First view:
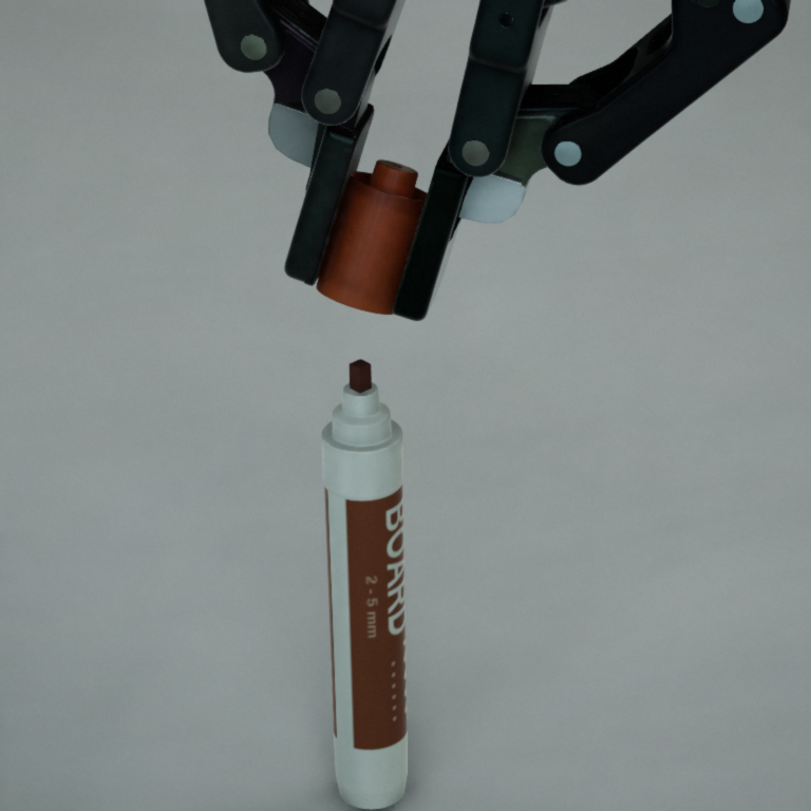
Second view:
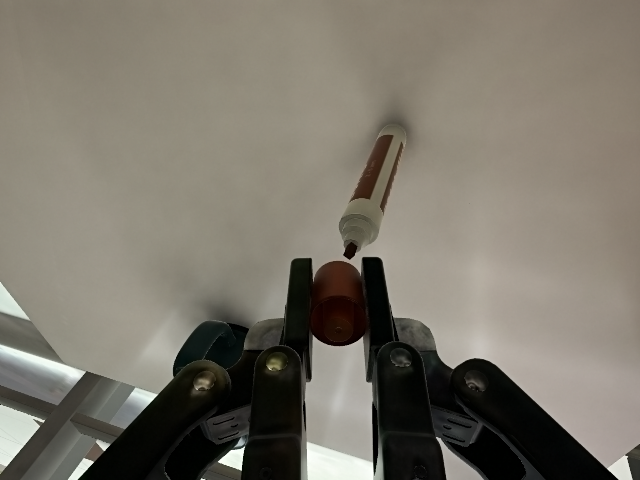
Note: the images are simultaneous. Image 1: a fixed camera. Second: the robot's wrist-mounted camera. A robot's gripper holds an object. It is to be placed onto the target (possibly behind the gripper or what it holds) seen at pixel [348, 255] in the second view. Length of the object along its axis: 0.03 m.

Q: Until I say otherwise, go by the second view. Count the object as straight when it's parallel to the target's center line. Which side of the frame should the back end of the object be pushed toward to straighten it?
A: Left
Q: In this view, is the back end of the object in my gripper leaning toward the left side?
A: No
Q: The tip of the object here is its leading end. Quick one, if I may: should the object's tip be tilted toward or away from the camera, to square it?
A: Toward
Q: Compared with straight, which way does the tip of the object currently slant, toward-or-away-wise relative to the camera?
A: Away from the camera
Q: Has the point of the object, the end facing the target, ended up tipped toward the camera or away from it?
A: Away from it
